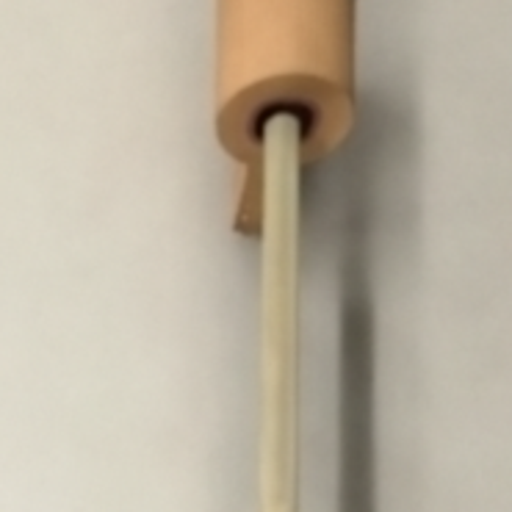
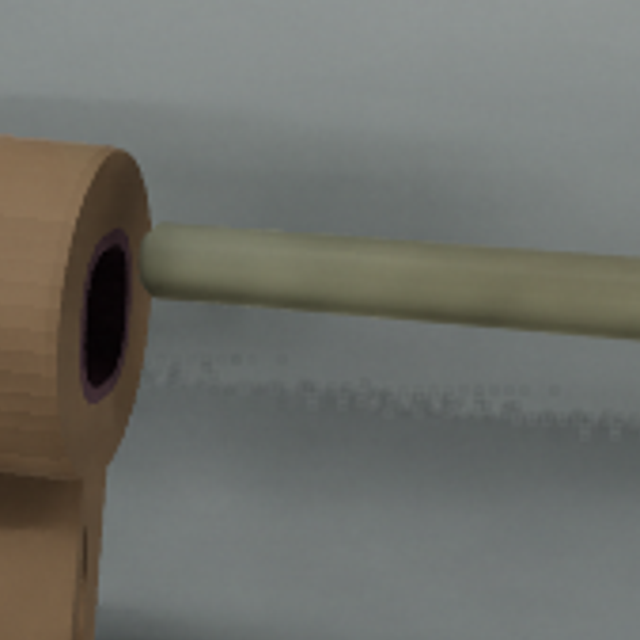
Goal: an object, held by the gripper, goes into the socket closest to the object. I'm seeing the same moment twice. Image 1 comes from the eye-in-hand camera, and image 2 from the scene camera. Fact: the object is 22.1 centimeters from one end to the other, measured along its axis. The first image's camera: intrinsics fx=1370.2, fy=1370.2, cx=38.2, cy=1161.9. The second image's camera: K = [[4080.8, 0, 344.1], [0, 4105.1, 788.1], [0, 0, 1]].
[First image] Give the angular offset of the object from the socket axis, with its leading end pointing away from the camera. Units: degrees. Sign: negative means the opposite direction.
+2
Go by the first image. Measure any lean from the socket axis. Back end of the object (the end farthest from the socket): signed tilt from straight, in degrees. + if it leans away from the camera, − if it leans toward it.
-2°
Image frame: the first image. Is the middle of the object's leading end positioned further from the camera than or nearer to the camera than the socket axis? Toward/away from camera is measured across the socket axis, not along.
nearer
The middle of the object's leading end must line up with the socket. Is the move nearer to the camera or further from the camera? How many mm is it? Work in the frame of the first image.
further, 3.4 mm
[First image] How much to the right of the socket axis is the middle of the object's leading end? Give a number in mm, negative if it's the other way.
-0.2
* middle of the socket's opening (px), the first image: [283, 123]
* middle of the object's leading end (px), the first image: [282, 122]
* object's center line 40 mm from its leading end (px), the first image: [279, 450]
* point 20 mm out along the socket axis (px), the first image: [281, 287]
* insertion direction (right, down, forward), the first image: [0.01, -1.00, -0.05]
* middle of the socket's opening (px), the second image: [106, 316]
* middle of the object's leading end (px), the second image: [145, 259]
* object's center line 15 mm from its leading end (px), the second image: [433, 282]
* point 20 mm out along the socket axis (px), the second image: [485, 359]
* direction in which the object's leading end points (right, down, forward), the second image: [-0.97, -0.10, 0.21]
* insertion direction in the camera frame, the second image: [-0.97, -0.13, 0.20]
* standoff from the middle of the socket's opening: 2.2 mm
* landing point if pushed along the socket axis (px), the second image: [104, 254]
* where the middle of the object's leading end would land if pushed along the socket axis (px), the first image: [282, 103]
